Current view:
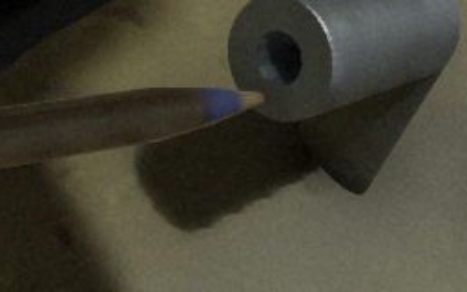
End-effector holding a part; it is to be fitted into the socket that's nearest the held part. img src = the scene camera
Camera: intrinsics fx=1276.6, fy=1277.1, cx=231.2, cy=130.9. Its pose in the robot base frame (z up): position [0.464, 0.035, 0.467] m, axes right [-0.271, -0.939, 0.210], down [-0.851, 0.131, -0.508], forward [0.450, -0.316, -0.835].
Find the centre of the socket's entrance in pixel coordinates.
(278, 58)

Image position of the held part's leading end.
(259, 98)

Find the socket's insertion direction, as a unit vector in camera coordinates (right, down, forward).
[0.62, -0.21, 0.76]

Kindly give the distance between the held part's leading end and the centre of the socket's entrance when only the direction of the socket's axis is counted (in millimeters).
4.2 mm

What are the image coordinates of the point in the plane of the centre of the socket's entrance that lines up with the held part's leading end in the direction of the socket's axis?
(277, 92)

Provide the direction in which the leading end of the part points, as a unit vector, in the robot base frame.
[0.21, -0.92, -0.34]

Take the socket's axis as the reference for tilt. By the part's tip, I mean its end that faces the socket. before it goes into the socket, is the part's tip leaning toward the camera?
yes

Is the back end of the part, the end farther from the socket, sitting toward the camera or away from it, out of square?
Away from it

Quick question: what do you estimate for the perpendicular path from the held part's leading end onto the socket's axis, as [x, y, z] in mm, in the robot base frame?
[3.4, -0.3, 3.6]

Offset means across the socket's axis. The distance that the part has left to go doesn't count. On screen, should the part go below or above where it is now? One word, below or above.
above

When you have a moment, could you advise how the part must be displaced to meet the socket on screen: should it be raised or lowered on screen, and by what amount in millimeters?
Raised, 4.6 mm

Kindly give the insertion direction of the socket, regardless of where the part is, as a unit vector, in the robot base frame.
[0.35, -0.85, -0.40]

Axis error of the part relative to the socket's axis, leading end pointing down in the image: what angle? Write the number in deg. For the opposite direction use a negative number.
6

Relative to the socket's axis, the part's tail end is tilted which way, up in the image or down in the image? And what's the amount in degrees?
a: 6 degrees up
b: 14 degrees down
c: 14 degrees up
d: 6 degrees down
a

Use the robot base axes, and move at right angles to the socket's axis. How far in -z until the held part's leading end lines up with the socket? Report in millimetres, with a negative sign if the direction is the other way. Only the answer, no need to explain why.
-3.6

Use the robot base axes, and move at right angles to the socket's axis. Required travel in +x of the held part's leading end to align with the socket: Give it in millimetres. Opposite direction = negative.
3.4

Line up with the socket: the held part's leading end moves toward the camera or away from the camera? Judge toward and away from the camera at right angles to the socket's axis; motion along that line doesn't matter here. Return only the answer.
toward

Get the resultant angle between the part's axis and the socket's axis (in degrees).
10 degrees
